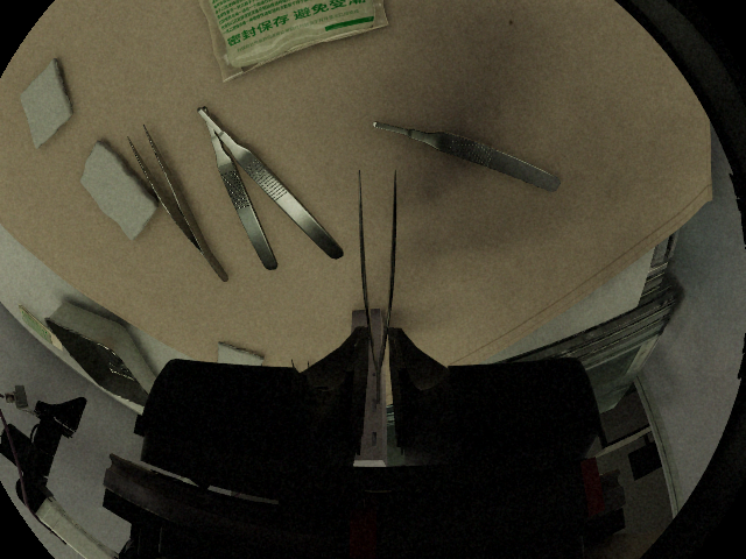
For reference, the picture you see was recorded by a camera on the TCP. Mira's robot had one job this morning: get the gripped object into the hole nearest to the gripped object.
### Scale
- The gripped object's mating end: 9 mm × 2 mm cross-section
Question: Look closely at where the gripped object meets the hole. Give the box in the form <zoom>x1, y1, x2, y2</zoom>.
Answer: <zoom>330, 340, 450, 460</zoom>
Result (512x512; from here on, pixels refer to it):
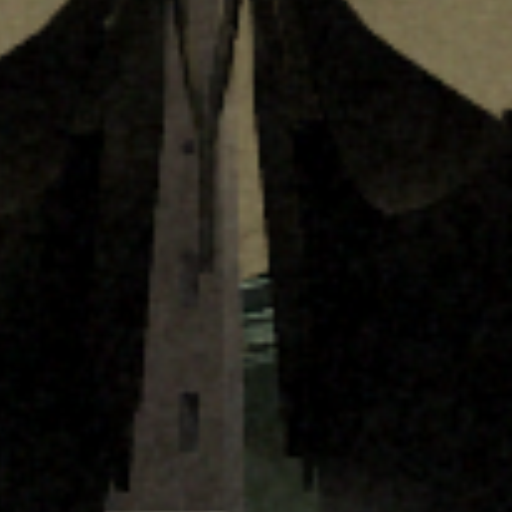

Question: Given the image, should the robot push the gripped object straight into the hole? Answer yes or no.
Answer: No. Tilt the gripped object's tail end 9° left and 8° to the near side, pivoting on its leading end. Shift the gripped object 3.0 mm left and 2.5 mm to the far side. Then slide it straight in.

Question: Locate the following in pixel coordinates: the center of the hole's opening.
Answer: (189, 278)

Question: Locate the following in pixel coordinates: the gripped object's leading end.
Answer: (205, 263)

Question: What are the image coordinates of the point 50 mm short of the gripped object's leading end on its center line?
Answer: (205, 37)

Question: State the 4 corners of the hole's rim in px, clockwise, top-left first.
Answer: (180, 251), (198, 250), (198, 307), (180, 307)

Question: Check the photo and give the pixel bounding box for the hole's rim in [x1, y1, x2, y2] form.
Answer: [180, 250, 198, 307]

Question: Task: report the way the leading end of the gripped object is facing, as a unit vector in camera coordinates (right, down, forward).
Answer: [0.01, 0.83, 0.56]

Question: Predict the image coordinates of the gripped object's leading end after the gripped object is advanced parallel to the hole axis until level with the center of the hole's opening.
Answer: (212, 287)

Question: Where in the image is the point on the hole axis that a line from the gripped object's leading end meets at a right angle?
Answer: (181, 254)
